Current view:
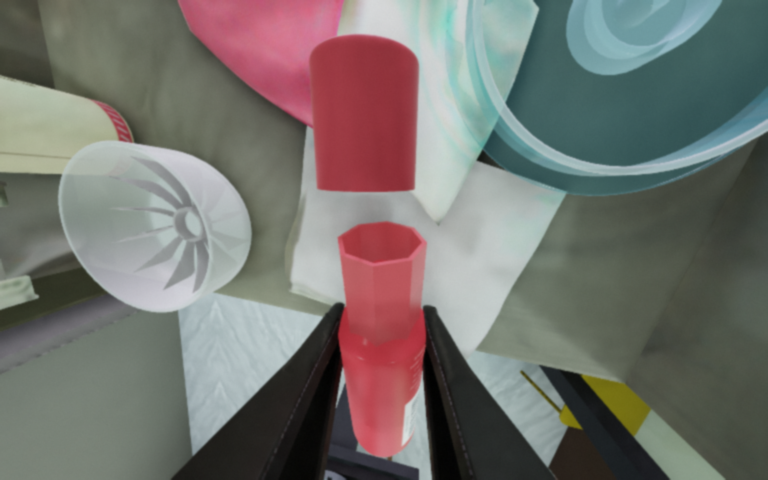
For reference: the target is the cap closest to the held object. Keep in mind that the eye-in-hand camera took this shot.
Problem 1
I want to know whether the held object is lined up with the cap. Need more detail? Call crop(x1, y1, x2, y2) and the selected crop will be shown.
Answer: crop(100, 10, 570, 480)
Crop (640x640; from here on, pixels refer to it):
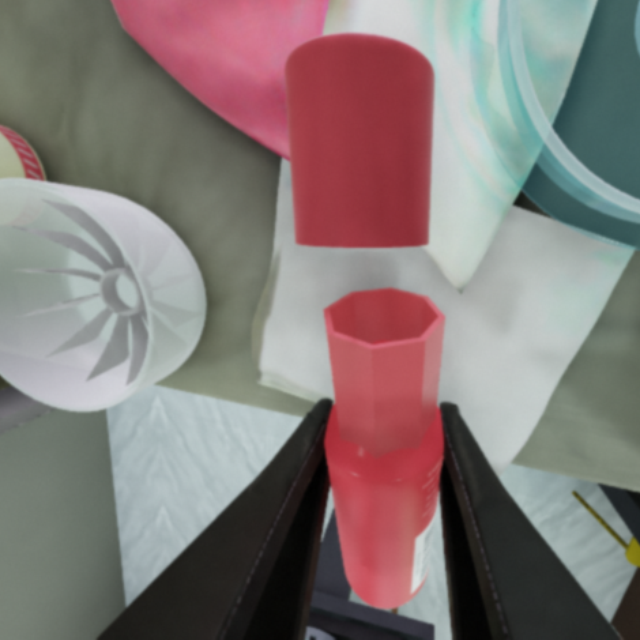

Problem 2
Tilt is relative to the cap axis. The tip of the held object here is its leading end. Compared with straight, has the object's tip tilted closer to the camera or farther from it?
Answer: Closer to the camera.

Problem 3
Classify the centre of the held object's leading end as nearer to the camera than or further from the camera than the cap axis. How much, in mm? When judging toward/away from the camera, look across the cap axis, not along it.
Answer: Hard to tell from this view: somewhere between 24 mm nearer and 1 mm nearer. A closer look or another angle would help.

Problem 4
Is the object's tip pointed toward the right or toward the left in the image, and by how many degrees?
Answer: Toward the left, 2°

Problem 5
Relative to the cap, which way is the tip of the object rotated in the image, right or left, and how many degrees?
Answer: Left, 2 degrees

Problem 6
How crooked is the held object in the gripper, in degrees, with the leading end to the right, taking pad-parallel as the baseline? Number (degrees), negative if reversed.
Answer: 0
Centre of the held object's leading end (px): (382, 312)
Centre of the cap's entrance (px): (363, 242)
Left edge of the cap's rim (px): (300, 242)
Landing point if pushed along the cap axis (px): (383, 246)
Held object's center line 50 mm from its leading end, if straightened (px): (382, 485)
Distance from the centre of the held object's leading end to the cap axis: 14 mm
